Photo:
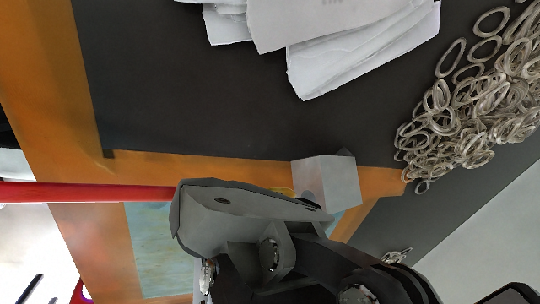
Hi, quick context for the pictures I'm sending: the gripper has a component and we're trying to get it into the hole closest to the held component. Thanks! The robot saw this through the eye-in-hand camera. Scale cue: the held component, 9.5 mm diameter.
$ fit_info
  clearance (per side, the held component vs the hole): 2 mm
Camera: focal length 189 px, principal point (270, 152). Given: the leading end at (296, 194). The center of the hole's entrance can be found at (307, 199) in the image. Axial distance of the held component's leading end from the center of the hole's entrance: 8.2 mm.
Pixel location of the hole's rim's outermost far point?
(301, 200)

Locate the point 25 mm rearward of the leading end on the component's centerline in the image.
(271, 194)

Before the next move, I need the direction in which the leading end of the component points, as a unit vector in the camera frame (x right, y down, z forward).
[0.74, 0.15, 0.65]

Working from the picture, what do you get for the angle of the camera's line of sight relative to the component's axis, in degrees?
40

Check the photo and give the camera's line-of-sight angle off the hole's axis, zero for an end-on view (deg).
38

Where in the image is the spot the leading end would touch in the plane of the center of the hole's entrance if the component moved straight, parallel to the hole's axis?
(303, 193)

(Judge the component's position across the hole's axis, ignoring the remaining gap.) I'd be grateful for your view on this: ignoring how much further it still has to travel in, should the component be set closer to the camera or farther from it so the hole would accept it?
closer

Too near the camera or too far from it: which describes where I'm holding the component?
Too far from it.

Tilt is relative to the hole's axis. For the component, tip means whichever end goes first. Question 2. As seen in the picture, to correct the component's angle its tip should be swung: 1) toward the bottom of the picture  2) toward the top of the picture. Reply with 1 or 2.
2
